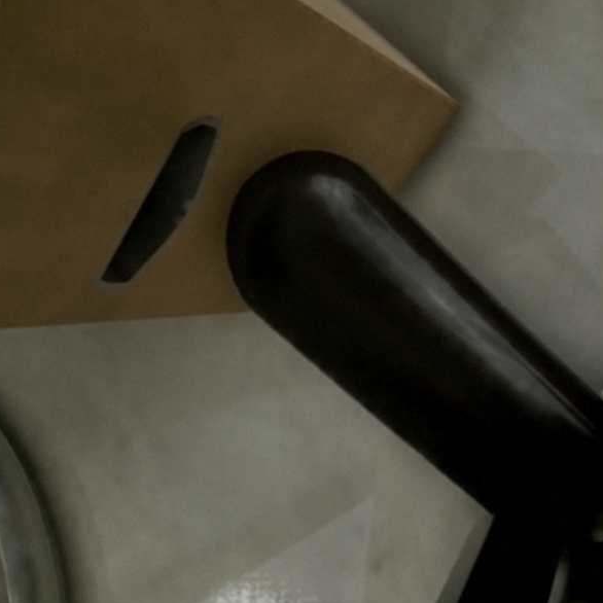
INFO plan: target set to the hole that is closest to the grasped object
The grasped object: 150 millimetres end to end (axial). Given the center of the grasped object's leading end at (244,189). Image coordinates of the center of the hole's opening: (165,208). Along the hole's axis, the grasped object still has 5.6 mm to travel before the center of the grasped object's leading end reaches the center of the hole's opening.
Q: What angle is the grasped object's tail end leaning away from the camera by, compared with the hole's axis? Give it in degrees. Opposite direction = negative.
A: +15

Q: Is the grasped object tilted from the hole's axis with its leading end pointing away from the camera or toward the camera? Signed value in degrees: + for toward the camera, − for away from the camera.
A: +15

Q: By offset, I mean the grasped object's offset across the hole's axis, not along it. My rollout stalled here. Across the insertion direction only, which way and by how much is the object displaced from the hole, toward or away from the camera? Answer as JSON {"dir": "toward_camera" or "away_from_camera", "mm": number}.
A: {"dir": "toward_camera", "mm": 1.3}

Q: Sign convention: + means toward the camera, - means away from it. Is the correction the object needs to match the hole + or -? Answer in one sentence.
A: The correction is -.

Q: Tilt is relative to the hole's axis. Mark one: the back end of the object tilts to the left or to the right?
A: right
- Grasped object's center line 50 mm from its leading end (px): (539,435)
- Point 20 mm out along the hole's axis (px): (253,314)
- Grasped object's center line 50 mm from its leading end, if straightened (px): (513,485)
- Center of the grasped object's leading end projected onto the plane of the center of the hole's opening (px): (220,162)
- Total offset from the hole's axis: 0.0093 m
